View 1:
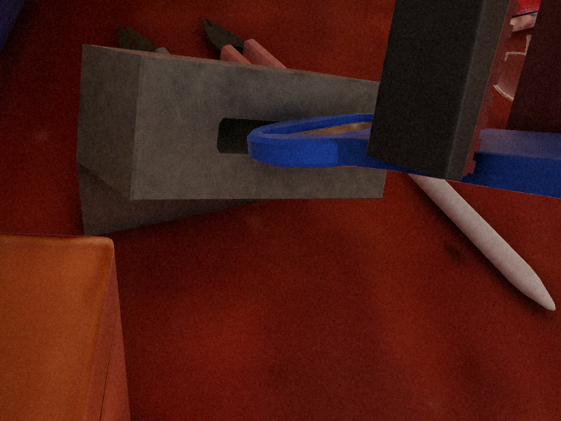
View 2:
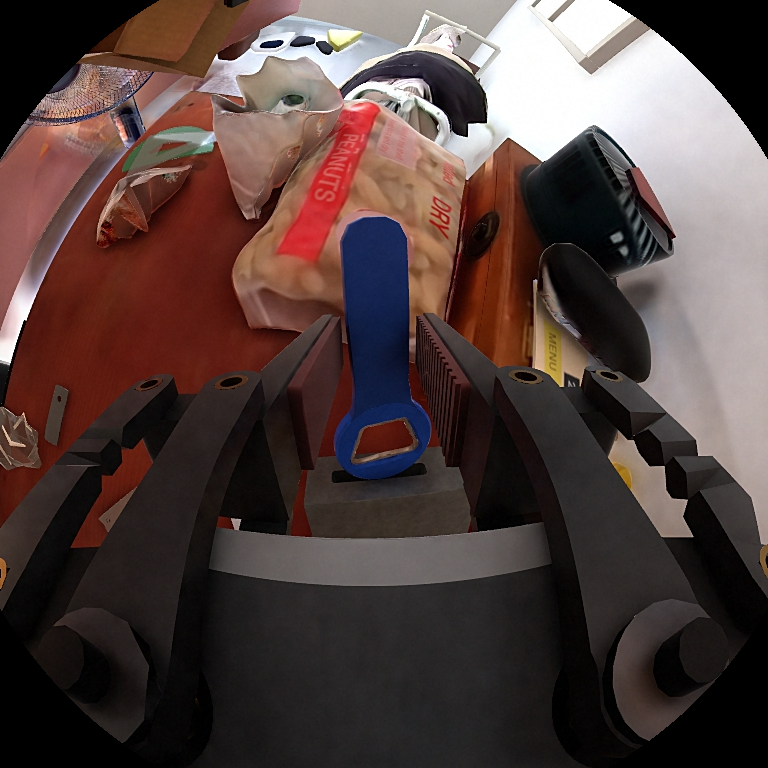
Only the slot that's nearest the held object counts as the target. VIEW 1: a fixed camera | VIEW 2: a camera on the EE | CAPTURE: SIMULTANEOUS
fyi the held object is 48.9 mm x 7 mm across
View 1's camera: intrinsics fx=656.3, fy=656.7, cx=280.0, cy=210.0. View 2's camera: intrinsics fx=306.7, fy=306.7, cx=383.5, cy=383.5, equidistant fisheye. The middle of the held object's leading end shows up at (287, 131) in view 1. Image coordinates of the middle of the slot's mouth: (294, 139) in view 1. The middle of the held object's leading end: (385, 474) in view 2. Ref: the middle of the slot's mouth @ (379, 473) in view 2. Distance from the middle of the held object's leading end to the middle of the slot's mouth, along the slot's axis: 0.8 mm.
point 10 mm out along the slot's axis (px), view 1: (312, 145)
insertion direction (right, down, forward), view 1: [-0.52, -0.26, 0.82]
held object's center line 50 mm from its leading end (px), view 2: (381, 396)
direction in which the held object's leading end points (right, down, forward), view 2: [0.04, 0.86, 0.50]
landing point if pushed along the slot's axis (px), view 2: (385, 475)
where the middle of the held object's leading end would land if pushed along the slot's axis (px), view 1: (285, 131)
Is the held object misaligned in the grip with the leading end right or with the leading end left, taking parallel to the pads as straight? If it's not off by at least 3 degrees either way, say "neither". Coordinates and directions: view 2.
neither
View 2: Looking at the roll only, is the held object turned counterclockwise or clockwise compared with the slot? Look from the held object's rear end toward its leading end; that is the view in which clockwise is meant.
counterclockwise
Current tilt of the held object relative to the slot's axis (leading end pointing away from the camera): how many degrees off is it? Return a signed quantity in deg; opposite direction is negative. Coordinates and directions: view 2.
6
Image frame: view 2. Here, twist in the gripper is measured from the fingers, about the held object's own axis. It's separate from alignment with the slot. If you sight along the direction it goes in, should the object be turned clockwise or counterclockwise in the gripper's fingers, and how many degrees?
Clockwise, 17 degrees
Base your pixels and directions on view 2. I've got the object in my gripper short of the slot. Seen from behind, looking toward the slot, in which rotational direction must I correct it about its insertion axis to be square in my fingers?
Clockwise
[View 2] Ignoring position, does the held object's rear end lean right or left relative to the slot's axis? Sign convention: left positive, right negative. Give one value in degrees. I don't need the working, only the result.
1
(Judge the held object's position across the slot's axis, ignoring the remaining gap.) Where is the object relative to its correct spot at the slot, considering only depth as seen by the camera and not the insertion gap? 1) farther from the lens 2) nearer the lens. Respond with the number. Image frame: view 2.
2
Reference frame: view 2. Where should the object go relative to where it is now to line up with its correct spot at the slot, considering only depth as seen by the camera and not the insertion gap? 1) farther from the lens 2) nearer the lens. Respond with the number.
1
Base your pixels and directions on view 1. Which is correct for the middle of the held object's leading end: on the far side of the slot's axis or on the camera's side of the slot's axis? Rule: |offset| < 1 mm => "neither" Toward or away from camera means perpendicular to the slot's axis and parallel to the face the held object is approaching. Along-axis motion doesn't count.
camera's side
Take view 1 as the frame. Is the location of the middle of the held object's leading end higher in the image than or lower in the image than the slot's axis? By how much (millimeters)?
higher, 1.6 mm
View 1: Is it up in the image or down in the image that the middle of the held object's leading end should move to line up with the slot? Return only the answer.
down
